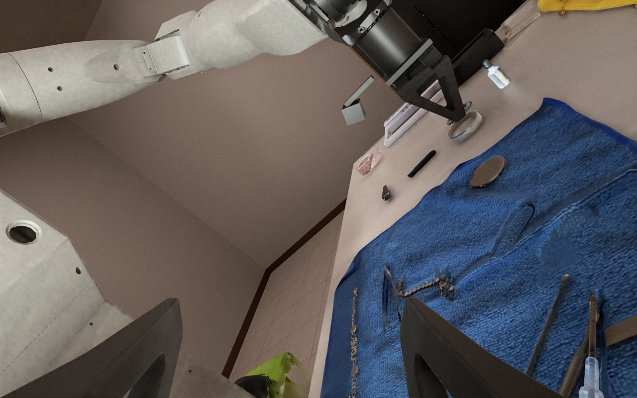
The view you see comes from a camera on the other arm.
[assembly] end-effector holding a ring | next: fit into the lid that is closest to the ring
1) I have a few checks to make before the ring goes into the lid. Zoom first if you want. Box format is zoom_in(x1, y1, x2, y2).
zoom_in(400, 70, 500, 170)
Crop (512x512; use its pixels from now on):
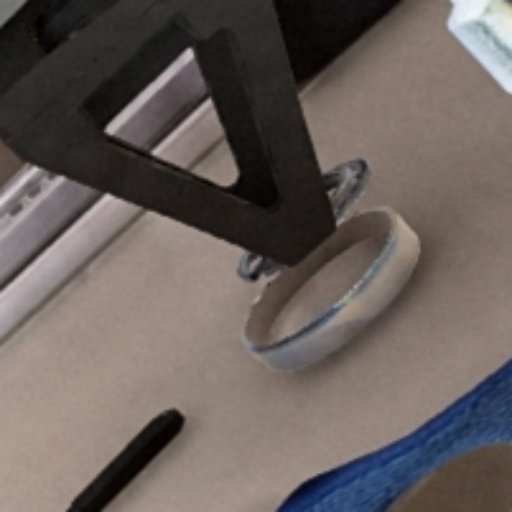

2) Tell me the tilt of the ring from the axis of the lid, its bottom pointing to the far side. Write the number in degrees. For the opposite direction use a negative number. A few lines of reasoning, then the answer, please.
If it were straight, the ring would be seen about 71° from end-on
It's seen about 74° from end-on
Its rear end leans 74 - 71 = 3° to the far side, so its bottom points to the near side
So: -3

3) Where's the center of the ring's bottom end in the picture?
(306, 225)

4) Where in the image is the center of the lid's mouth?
(316, 278)

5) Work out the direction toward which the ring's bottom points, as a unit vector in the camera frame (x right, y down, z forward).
[0.75, 0.64, 0.17]

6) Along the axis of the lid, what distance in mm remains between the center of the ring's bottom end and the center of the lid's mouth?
12.3 mm

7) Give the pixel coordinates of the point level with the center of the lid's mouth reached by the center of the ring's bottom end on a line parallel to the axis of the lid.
(338, 258)
